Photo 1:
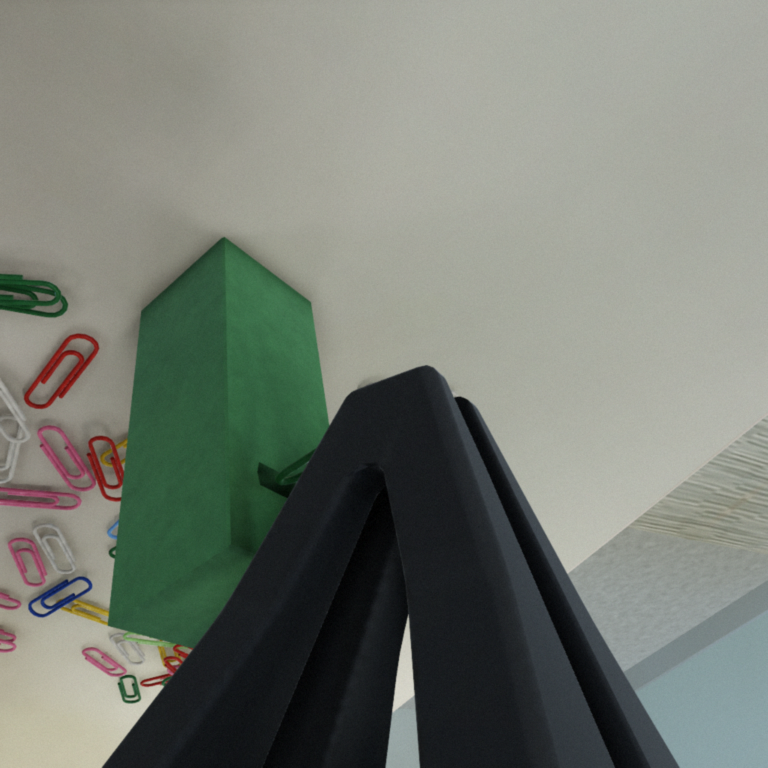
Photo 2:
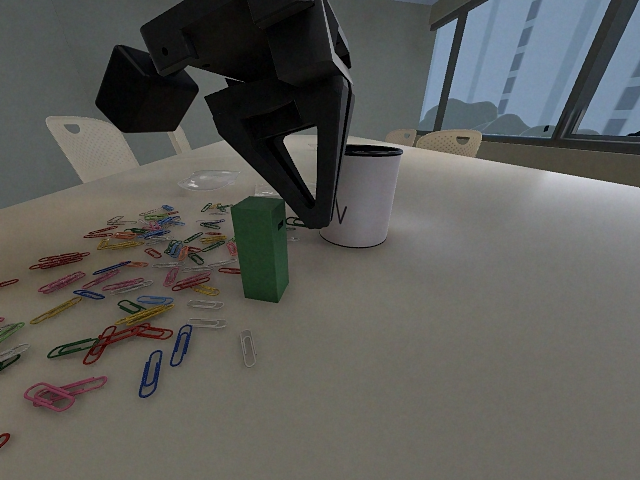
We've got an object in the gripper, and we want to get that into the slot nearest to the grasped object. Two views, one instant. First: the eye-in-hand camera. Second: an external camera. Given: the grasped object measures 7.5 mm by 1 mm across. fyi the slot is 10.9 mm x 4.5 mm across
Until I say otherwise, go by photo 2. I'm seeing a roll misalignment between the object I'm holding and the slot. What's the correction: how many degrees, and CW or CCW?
27° CW
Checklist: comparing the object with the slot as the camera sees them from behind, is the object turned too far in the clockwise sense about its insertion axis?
No
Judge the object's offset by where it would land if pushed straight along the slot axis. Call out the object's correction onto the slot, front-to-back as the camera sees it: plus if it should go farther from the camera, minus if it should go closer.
-2 mm
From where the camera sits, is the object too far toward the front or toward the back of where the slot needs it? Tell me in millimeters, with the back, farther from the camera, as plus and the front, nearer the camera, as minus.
+2 mm
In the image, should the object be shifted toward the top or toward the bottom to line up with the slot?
Toward the bottom
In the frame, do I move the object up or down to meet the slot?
down
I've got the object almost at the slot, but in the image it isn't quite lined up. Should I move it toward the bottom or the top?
bottom
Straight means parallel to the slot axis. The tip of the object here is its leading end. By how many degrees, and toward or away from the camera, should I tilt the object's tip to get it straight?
2 degrees, toward the camera.
